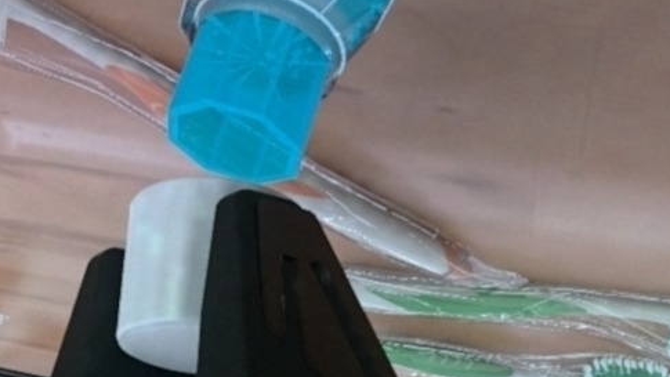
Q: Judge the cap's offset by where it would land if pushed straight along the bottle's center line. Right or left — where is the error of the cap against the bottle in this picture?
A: Right
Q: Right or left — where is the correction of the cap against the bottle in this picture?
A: Left
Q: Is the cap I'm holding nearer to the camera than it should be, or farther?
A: It's farther than it should be.
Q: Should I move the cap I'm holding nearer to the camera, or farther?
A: I should move it nearer.
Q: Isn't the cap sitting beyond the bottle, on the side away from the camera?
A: Yes
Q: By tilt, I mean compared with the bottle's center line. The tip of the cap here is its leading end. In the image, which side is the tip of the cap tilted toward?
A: Left
